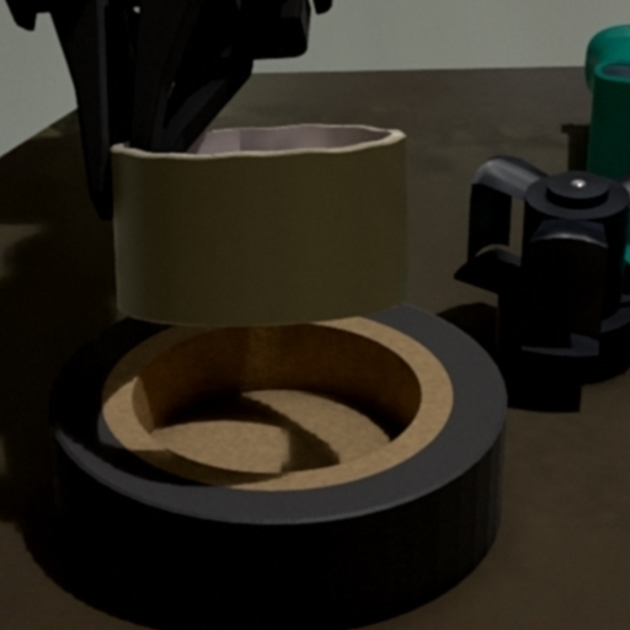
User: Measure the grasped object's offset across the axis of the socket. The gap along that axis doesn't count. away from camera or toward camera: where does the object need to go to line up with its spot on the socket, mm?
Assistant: away from camera, 11.3 mm
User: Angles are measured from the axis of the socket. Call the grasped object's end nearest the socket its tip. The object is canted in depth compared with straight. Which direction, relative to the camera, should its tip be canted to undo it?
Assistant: Away from the camera
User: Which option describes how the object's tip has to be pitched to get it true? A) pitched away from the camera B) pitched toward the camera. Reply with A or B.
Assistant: A
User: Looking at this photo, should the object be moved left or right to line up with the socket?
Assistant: It should be moved right.
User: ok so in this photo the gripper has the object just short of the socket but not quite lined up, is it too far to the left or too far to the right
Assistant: too far to the left
